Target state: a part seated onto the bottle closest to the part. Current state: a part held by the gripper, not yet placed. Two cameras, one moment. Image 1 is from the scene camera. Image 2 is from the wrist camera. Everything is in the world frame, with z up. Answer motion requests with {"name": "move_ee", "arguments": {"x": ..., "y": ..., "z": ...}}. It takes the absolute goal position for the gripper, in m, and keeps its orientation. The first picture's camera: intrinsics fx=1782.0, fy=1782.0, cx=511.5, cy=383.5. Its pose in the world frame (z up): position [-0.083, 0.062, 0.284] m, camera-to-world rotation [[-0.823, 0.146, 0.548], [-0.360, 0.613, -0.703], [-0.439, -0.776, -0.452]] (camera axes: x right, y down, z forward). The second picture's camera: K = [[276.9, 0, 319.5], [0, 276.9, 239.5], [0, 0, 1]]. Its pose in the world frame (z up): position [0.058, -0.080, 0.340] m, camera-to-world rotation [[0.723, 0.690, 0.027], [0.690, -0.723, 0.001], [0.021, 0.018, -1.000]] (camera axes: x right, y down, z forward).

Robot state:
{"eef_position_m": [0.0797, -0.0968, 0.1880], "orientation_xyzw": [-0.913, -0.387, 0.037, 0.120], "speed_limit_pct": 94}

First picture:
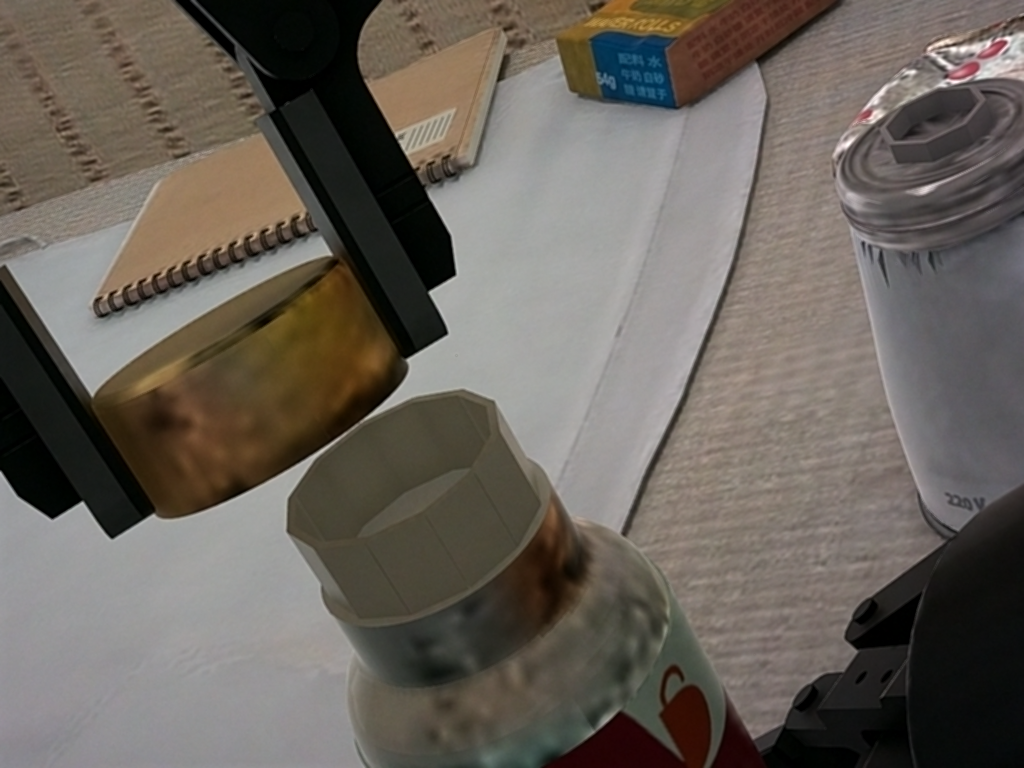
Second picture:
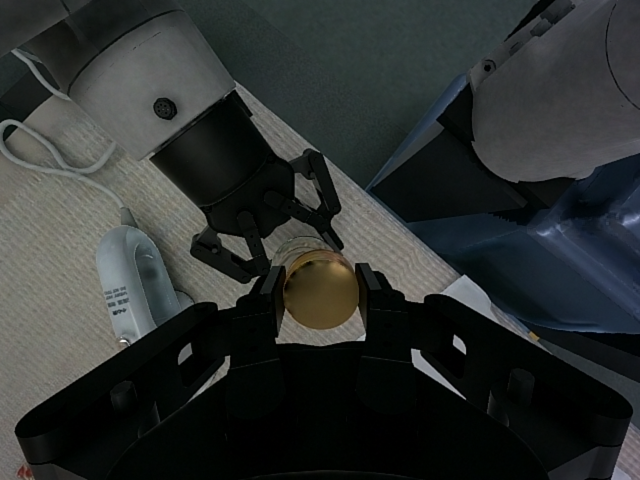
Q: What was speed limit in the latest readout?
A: 94%
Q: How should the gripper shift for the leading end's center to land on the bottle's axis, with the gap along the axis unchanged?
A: {"name": "move_ee", "arguments": {"x": 0.0717, "y": -0.1041, "z": 0.1880}}
